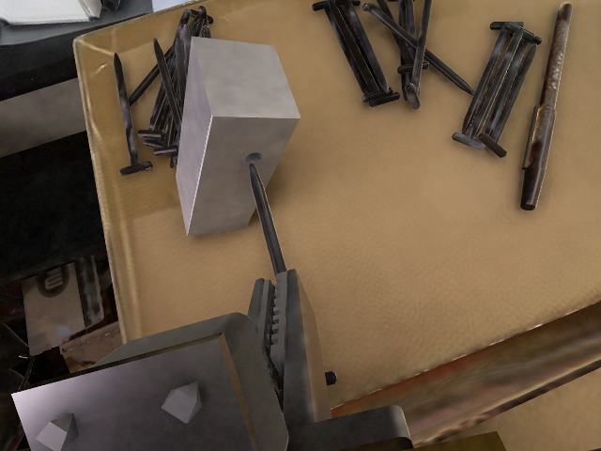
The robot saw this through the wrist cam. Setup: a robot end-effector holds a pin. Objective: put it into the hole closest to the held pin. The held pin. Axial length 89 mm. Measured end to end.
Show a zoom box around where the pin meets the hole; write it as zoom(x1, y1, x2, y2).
zoom(200, 150, 300, 250)
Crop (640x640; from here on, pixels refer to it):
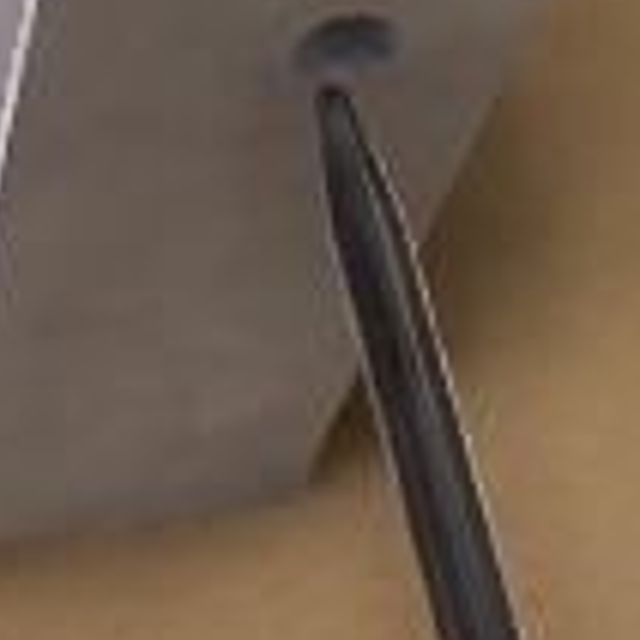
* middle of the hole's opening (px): (347, 49)
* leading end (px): (327, 86)
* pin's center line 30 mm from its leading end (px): (455, 552)
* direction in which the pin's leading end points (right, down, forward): [-0.27, -0.96, 0.10]
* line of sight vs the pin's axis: 73°
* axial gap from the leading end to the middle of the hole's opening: 1 mm
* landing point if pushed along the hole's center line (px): (323, 69)
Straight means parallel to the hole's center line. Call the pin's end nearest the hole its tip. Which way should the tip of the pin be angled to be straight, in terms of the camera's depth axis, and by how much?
Away from the camera, 16°
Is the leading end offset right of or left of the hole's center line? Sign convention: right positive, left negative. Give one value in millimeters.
-2
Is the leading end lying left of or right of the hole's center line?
left
